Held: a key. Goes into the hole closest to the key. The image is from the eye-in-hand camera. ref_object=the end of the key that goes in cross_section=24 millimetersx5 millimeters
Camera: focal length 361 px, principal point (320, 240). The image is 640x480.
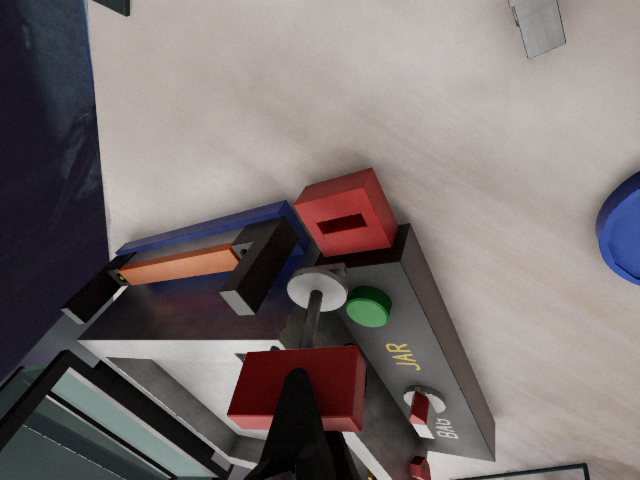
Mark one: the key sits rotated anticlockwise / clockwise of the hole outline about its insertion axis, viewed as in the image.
clockwise
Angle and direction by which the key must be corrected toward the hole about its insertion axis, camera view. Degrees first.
8° counterclockwise
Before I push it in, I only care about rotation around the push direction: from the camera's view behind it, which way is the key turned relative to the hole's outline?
Clockwise
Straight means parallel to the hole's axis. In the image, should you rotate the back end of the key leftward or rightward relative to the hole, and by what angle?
Leftward, 11°
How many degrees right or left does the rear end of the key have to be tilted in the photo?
11° left.
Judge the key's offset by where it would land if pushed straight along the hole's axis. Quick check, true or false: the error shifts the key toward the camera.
True
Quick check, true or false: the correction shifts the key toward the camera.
False
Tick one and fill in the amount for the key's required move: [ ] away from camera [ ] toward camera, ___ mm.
Away from camera, 2.6 mm
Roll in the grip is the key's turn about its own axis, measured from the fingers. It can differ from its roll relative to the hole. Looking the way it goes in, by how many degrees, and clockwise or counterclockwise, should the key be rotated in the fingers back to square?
It should be rotated 9° counterclockwise back to square.
